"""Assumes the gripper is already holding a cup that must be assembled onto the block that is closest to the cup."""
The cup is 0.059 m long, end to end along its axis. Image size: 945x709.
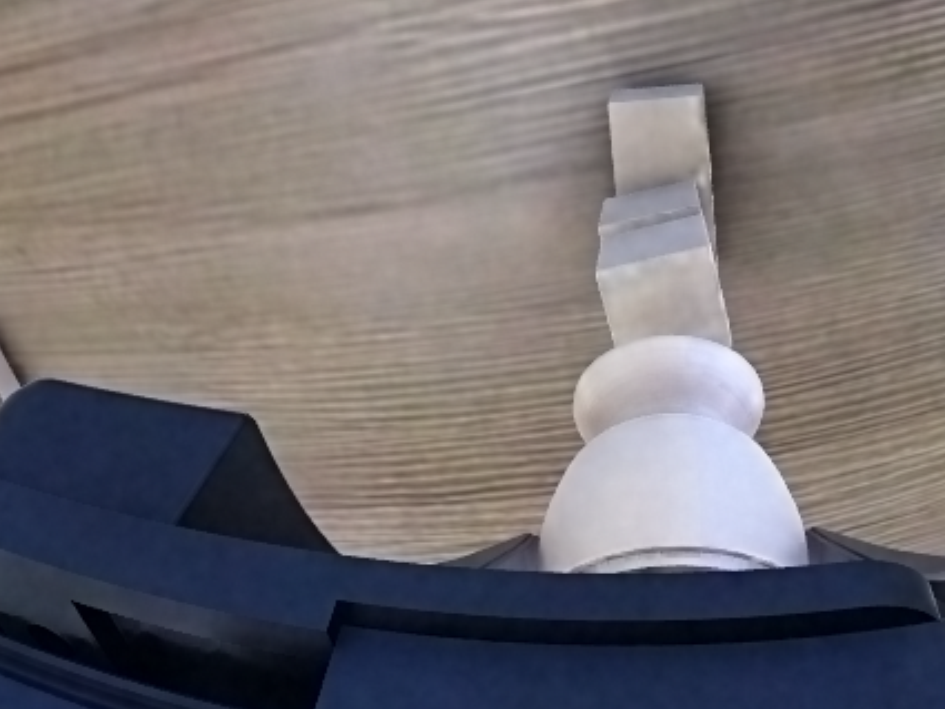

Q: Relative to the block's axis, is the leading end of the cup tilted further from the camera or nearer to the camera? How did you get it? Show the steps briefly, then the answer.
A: Leading end at (668, 404)
30 mm back along its center line: (671, 508)
If it were straight, that would be at (672, 478)
The difference has a component of 32.0 px further from the camera
At about 4.15 px/mm, that's 32.0 / 4.15 = 7.7 mm
Its rear end leans asin(7.7 / 30) = 15° that way, so its leading end points nearer to the camera
Answer: nearer
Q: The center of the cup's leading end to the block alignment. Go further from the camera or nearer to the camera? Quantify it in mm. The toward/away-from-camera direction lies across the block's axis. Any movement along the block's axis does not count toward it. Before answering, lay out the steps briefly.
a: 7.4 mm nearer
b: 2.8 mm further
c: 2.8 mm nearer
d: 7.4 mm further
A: Leading end at (668, 404), block at (664, 313)
Gap along the axis ≈ 34.3 mm
Pushed straight on, it lands at (665, 339)
Its miss has a component of 26.3 px further from the camera
Scale that way ≈ 3.56 px/mm
Offset = 26.3 / 3.56 = 7.4 mm
Answer: a
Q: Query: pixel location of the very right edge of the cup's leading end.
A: (764, 398)
